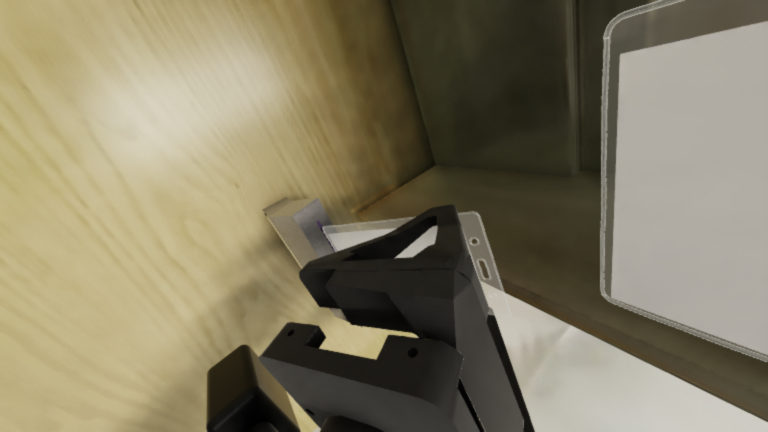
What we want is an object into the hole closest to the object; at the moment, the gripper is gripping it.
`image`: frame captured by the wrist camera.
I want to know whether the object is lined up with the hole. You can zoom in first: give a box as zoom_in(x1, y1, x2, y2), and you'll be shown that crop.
zoom_in(240, 162, 510, 432)
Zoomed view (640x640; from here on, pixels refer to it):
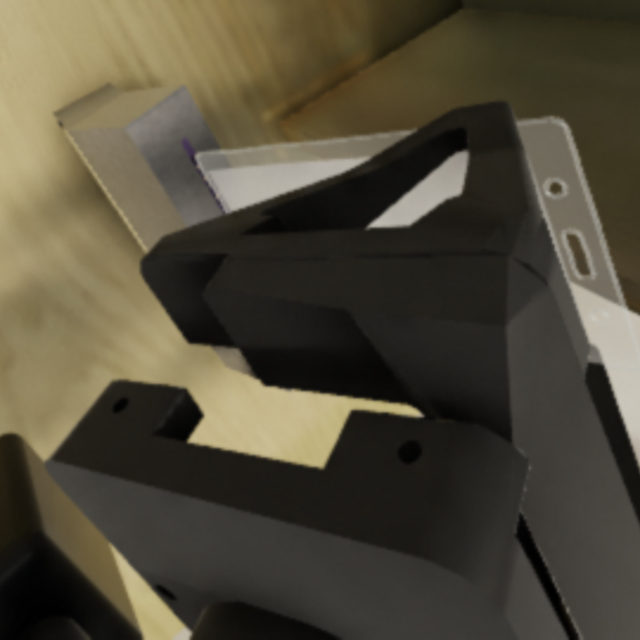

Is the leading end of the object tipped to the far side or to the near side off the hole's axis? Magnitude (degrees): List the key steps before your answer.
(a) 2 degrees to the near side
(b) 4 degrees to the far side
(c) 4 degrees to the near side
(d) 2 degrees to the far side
Leading end at (245, 244)
50 mm back along its center line: (362, 247)
If it were straight, that would be at (352, 262)
The difference has a component of 8.1 px to the far side
At about 2.32 px/mm, that's 8.1 / 2.32 = 3.5 mm
Its tail end leans asin(3.5 / 50) = 4° that way, so its leading end points to the near side
=> c

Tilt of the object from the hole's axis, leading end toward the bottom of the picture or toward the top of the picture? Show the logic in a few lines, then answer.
Leading end at (245, 244)
50 mm back along its center line: (362, 247)
If it were straight, that would be at (352, 262)
The difference has a component of 16.2 px toward the top of the picture
At about 3.52 px/mm, that's 16.2 / 3.52 = 4.6 mm
Its tail end leans asin(4.6 / 50) = 5° that way, so its leading end points toward the bottom of the picture
=> down

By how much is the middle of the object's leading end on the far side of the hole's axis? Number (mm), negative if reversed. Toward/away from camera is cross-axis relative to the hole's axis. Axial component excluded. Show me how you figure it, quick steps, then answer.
Leading end at (245, 244), hole at (246, 245)
Gap along the axis ≈ 3.8 mm
Pushed straight in, it lands at (238, 243)
Its miss has a component of 8.1 px to the near side
Scale that way ≈ 2.29 px/mm
Offset = 8.1 / 2.29 = 3.5 mm
=> -3.5
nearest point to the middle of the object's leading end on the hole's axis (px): (253, 246)
